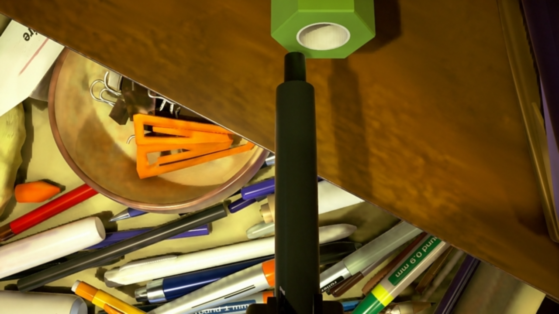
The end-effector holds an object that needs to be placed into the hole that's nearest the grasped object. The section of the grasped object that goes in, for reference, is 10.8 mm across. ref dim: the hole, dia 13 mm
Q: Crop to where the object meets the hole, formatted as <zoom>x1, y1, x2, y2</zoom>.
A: <zoom>150, 0, 370, 220</zoom>
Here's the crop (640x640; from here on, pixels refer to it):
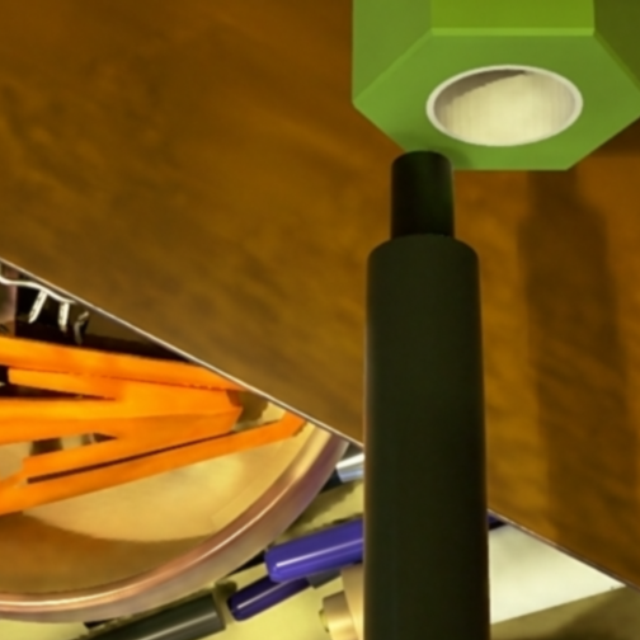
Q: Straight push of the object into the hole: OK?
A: Not yet. Tilt the object's tail end 2 deg away from the camera, pivoting on its leading end. Shift the object 0.008 m right and 0.005 m towards the camera. Then guide it straight in.
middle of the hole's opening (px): (504, 107)
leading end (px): (421, 165)
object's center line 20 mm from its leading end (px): (423, 358)
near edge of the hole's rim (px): (505, 69)
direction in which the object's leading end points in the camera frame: [0.00, -0.93, 0.37]
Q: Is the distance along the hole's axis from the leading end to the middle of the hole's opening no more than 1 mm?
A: no
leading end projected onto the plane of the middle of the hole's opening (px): (421, 135)
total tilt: 2 deg
